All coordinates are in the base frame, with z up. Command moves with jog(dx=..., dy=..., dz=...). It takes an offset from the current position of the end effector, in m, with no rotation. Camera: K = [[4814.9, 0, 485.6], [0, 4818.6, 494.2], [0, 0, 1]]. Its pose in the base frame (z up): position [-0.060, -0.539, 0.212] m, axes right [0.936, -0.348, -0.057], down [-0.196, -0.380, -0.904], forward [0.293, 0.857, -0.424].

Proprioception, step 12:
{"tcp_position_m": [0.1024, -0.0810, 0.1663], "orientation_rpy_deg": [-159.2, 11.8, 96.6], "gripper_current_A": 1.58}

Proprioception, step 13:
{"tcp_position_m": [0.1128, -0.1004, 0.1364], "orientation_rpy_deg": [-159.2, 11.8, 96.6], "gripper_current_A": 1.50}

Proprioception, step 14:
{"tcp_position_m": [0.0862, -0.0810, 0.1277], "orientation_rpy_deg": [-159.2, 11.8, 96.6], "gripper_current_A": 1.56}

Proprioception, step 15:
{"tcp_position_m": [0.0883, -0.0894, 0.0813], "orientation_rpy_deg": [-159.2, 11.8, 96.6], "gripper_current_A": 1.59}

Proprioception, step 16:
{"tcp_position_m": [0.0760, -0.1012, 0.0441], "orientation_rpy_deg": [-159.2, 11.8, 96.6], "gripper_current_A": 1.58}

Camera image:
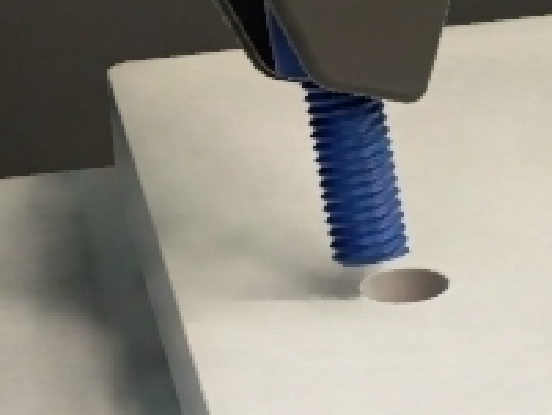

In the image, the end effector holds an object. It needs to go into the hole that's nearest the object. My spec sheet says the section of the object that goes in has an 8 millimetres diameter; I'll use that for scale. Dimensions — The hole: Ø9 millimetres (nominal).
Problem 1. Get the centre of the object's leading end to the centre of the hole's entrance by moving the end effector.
jog(dx=0.0033, dy=0.0001, dz=-0.0038)
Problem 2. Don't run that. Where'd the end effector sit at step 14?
[0.0862, -0.0810, 0.1277]
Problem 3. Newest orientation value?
[-159.2, 11.8, 96.6]
